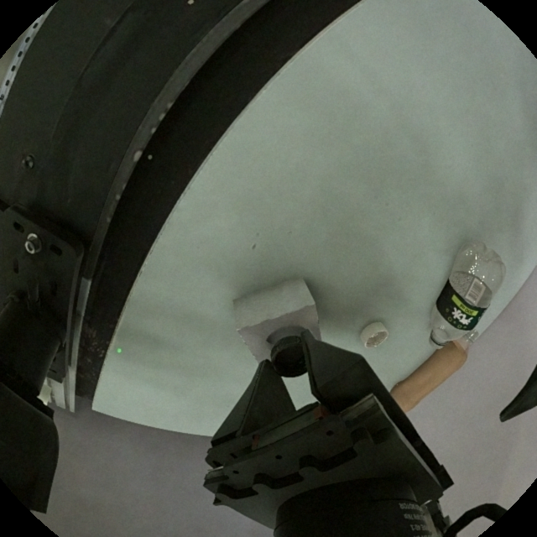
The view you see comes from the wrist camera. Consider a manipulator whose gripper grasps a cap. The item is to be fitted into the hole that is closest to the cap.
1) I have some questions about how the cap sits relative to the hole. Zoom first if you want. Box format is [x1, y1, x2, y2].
[220, 300, 320, 400]
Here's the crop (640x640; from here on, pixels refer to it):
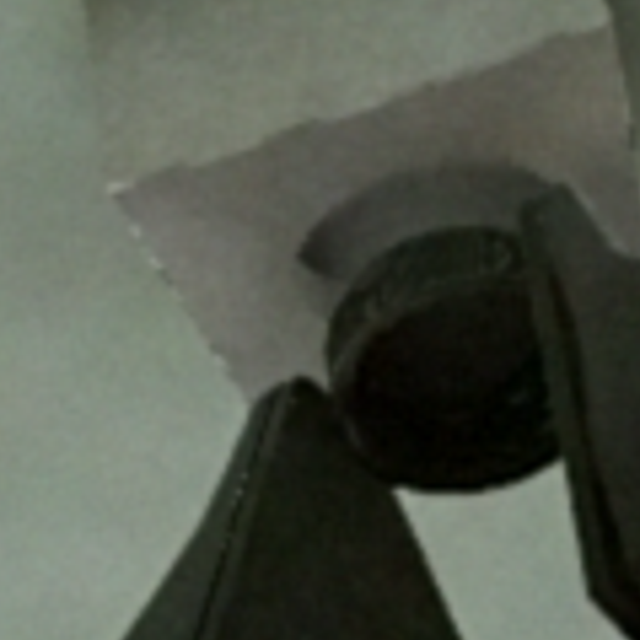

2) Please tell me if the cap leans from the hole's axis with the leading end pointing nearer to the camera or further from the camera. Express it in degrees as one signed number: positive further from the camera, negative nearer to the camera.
18.6

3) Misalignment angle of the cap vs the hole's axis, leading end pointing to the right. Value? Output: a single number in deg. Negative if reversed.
0.9

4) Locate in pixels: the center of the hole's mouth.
(430, 252)

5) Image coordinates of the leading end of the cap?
(454, 324)

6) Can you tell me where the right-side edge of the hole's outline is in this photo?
(563, 209)

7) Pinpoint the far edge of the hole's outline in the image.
(453, 322)

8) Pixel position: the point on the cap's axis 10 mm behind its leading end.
(470, 381)

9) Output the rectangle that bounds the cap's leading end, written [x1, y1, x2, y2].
[324, 218, 581, 421]

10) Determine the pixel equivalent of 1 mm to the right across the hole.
8.7

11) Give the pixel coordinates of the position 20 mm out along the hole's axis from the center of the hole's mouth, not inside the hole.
(476, 394)

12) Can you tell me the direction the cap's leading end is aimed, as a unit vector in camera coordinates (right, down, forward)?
[-0.09, -0.30, 0.95]

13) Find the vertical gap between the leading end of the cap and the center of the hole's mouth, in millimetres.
10.4 mm

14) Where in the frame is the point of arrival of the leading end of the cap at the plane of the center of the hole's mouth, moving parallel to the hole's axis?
(431, 253)

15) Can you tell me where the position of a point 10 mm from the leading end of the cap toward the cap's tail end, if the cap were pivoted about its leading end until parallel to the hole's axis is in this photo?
(478, 398)

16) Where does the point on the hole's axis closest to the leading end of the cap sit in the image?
(453, 324)
